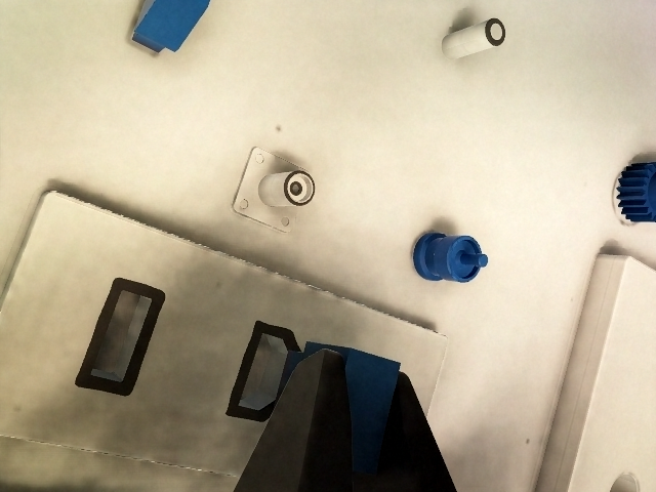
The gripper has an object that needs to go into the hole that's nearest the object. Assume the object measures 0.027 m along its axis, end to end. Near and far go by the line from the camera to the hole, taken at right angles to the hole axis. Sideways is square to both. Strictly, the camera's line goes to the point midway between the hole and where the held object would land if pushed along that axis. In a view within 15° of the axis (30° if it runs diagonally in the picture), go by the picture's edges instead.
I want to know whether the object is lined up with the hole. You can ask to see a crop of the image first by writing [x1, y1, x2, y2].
[200, 270, 400, 470]
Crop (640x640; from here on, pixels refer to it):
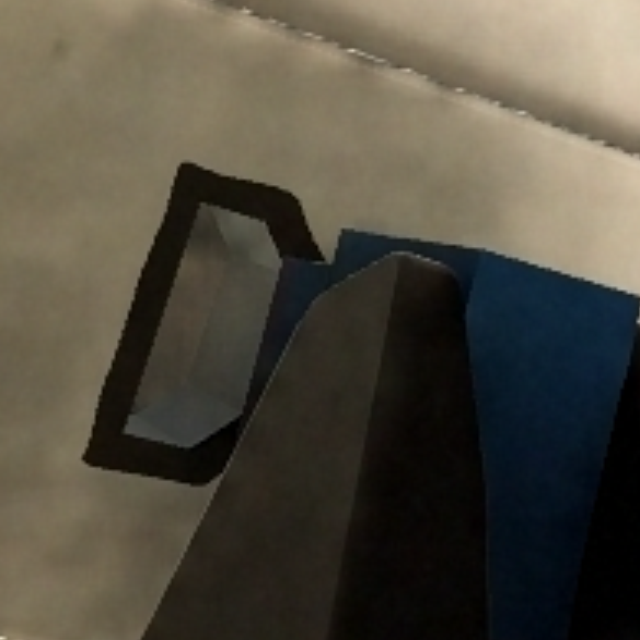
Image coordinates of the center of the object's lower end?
(302, 386)
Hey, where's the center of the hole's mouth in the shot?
(216, 332)
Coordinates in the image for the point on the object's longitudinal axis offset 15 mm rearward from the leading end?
(415, 420)
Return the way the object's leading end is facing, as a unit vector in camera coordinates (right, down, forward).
[-0.51, 0.06, 0.86]
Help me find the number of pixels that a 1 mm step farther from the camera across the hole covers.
11.3
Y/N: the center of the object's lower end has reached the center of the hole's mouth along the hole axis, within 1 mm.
No
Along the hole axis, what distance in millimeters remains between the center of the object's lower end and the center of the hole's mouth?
20.0 mm
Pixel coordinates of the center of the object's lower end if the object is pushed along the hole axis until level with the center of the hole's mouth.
(180, 325)
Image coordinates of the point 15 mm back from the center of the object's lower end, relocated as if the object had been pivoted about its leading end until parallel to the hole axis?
(415, 444)
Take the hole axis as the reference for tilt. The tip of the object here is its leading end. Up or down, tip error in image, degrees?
Down 4.9°
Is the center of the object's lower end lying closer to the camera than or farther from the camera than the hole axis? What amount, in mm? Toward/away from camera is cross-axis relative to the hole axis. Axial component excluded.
3.1 mm closer
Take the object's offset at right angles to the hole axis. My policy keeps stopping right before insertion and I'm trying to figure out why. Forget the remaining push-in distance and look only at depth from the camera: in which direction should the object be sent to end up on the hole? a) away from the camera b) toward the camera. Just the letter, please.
a
